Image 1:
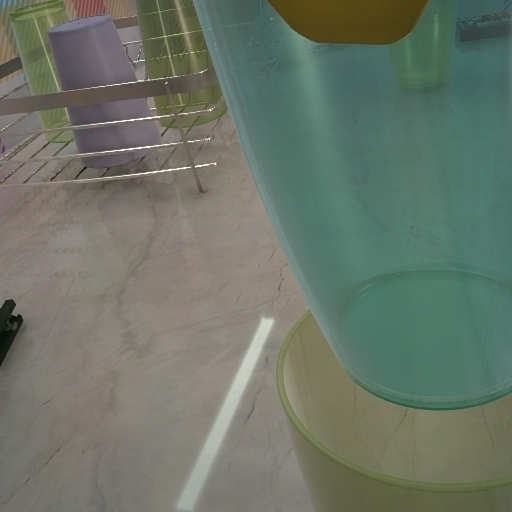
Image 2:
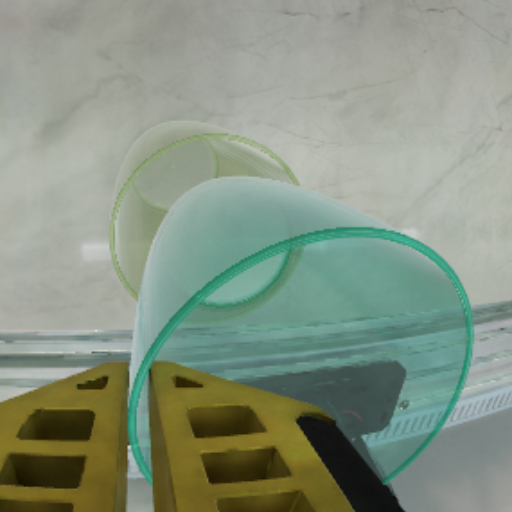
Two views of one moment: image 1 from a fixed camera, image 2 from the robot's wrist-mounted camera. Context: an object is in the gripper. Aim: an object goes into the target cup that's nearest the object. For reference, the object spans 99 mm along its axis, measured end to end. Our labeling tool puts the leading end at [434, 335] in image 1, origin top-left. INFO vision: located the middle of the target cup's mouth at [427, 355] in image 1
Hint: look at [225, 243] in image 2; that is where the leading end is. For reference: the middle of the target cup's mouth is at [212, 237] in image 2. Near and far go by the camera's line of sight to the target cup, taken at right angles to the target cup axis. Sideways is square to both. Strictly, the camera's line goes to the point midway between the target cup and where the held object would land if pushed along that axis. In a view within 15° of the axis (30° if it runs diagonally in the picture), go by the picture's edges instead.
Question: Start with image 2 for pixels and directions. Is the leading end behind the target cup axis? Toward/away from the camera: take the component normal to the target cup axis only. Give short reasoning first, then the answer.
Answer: Image 2: leading end at [225, 243], target cup at [212, 237]
Image 1: leading end at [434, 335], target cup at [427, 355]
Let g be the gap along the axis, d the offset away from image 2's camera, and s the offset to the right in image 2
s ≈ 3.2 mm
In image 2 it looks 4.6 mm out along the axis: 0.42 g + 0.91 d - 0.02 s = 4.6
In image 1 it looks 5.1 mm out along the axis: 0.74 g + 0.29 d + 0.61 s = 5.1
Solving: g = 2.7 mm, d = 3.9 mm
Answer: yes

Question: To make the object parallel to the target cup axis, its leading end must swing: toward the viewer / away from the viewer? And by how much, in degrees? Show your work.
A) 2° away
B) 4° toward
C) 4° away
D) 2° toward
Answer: If it were straight, the object would be seen about 27° from end-on
It's seen about 23° from end-on
Its back end leans 27 - 23 = 4° toward the viewer, so its leading end points away from the viewer
Answer: B

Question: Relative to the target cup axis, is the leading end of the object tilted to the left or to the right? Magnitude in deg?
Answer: 0°
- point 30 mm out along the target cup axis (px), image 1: [424, 258]
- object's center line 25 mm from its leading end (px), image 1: [427, 257]
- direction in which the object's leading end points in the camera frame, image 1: [0.23, 0.82, 0.52]
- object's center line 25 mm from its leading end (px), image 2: [240, 269]
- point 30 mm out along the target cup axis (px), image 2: [231, 271]
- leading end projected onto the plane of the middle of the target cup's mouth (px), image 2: [224, 240]
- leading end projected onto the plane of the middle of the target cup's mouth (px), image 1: [435, 343]

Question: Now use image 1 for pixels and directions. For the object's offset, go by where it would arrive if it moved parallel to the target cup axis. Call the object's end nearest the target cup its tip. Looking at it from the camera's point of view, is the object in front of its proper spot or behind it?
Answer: behind
